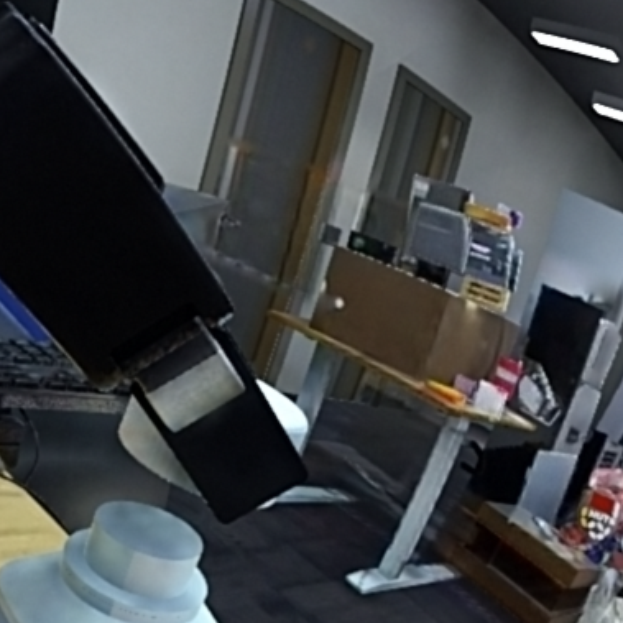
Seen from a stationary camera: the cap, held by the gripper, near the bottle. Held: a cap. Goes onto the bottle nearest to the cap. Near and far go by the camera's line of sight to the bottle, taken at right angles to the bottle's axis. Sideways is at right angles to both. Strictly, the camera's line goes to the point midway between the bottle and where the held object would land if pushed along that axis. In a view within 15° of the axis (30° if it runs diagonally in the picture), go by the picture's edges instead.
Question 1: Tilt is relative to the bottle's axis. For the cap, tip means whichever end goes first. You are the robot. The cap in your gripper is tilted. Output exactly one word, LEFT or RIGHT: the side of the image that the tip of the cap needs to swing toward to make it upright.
RIGHT

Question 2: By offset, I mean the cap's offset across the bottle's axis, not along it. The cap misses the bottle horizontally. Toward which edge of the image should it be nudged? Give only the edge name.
left

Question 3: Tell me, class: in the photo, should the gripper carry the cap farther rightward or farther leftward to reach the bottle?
It should carry it farther leftward.

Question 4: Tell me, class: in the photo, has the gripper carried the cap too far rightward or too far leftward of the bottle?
It has carried it too far rightward.
